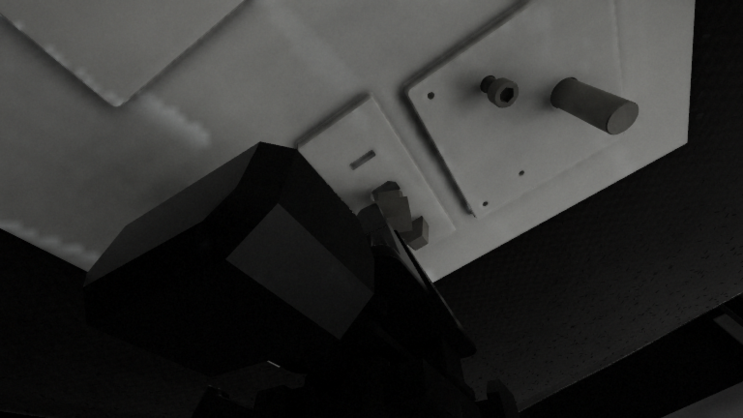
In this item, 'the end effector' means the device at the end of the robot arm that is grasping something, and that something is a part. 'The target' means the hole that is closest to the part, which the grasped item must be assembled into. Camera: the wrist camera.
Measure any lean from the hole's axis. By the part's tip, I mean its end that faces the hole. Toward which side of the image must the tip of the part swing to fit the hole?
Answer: Left
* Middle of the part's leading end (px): [389, 196]
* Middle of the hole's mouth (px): [383, 191]
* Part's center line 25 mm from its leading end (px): [392, 224]
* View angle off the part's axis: 38 degrees
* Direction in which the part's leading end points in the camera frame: [-0.04, -0.65, 0.76]
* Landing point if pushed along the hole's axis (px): [386, 190]
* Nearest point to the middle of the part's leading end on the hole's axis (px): [386, 197]
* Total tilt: 9 degrees
